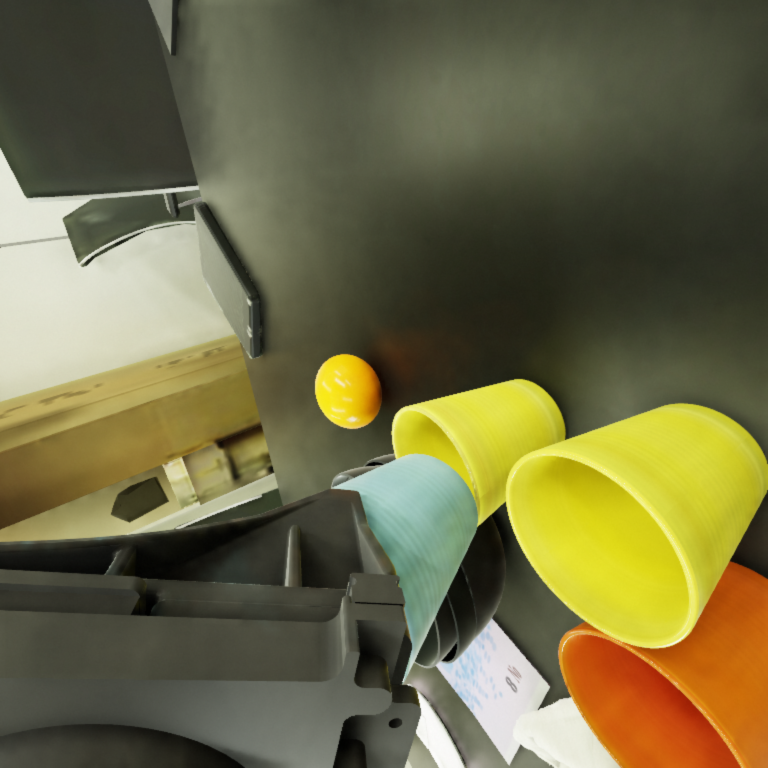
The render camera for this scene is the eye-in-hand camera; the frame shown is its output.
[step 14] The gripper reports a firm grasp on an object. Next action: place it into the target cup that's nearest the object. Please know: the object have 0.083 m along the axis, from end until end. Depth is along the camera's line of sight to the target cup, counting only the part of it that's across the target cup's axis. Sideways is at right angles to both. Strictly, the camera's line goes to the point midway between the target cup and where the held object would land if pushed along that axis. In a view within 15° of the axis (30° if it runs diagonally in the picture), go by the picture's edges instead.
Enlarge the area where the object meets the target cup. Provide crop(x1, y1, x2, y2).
crop(300, 360, 570, 630)
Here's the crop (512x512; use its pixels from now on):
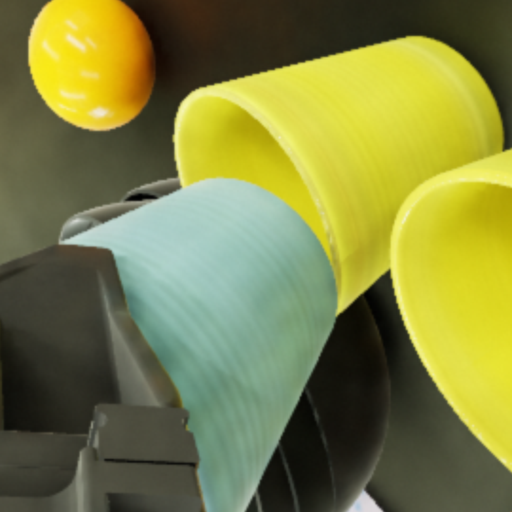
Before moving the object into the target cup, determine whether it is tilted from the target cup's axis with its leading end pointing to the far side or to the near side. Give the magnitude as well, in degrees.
22° to the far side
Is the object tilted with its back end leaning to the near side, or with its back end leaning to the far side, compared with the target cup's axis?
near side
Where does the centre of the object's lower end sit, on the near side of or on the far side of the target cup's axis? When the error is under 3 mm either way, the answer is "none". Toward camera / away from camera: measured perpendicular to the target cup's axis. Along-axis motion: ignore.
near side
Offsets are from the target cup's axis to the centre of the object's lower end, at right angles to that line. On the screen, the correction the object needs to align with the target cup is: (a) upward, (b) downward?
(a) upward
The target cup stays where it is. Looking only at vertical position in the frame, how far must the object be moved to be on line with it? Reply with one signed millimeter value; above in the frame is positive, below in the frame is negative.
+14.2 mm
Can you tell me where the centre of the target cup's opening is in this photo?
(246,210)
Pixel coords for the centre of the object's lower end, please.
(247,267)
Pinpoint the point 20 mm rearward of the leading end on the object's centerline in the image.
(209,305)
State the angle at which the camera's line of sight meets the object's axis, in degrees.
44
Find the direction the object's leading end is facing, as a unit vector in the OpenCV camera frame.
[0.58, -0.28, 0.77]
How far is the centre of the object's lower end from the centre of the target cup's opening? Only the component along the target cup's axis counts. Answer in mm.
13.9 mm
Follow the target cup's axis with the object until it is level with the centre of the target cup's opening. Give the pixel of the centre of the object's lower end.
(286,246)
